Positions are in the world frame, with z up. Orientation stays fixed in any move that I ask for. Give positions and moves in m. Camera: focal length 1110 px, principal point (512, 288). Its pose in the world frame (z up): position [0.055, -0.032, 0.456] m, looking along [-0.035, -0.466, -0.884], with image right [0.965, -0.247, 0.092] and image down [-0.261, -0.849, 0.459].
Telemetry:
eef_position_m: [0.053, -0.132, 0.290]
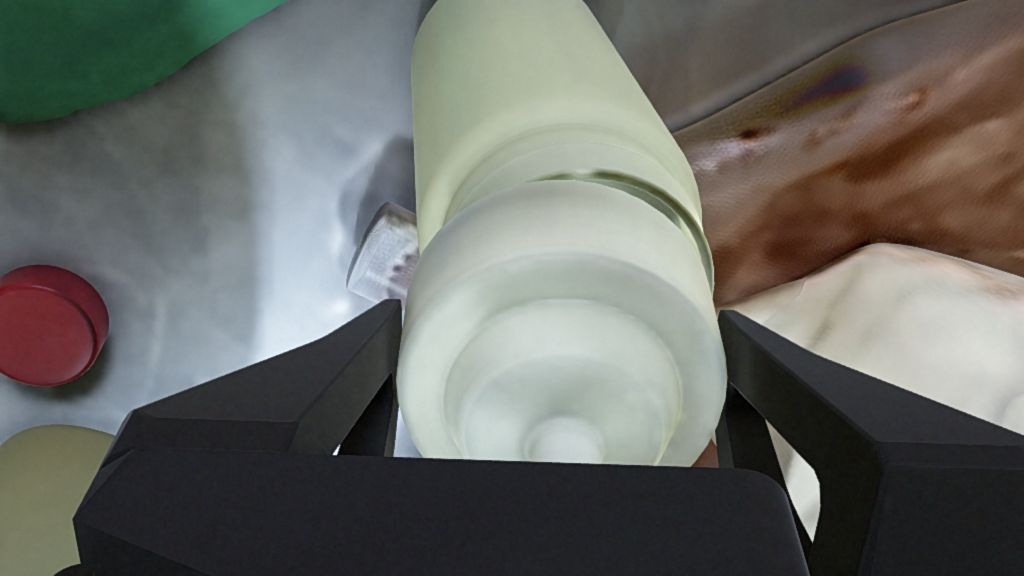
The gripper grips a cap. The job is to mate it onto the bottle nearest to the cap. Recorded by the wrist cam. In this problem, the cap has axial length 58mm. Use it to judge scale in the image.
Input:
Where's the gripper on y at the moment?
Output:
-0.132

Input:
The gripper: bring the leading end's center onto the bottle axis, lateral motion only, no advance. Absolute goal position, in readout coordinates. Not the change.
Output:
[0.058, -0.132, 0.290]
